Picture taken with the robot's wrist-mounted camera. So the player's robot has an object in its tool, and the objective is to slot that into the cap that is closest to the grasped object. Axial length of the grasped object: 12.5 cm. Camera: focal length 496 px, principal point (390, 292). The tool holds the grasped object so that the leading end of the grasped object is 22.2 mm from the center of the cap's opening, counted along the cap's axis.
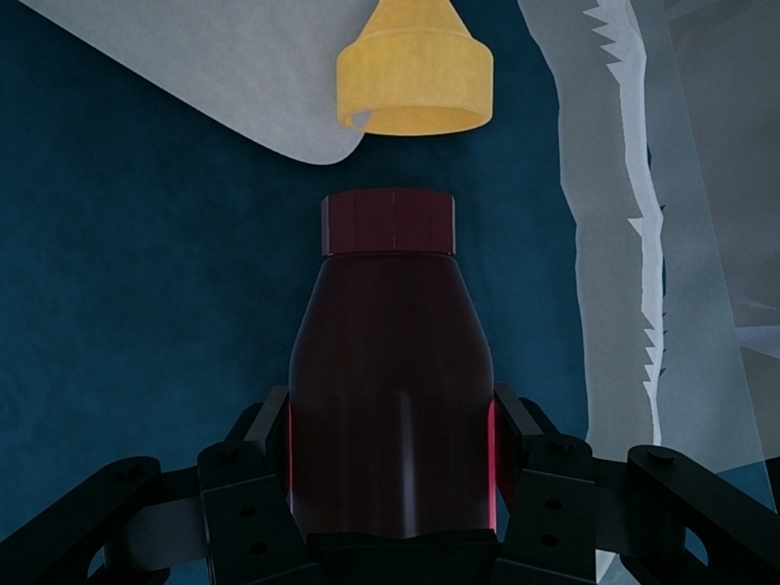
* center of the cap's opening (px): (414, 122)
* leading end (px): (388, 201)
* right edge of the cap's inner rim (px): (483, 121)
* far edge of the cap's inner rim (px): (412, 134)
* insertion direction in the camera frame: [-0.01, -0.99, -0.13]
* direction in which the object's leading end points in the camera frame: [-0.02, -1.00, 0.00]
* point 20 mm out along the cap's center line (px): (414, 194)
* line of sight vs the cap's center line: 79°
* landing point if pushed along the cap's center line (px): (387, 119)
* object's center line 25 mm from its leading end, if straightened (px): (389, 290)
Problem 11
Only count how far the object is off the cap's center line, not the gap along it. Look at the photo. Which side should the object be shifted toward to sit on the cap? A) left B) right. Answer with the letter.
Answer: B
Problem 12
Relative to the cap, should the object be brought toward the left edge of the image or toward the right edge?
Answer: It should be brought toward the right edge.
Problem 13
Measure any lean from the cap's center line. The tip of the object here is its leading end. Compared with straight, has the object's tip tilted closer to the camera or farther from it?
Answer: Farther from the camera.
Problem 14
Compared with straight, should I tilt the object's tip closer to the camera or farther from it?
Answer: Closer to the camera.
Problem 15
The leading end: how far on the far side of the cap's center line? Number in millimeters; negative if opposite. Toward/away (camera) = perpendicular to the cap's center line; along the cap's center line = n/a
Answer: -4
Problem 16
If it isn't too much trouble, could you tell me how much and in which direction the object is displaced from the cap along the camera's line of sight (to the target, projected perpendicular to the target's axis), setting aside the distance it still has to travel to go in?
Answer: 4 mm toward the camera
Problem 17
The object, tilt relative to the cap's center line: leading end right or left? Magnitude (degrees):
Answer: left, 1°
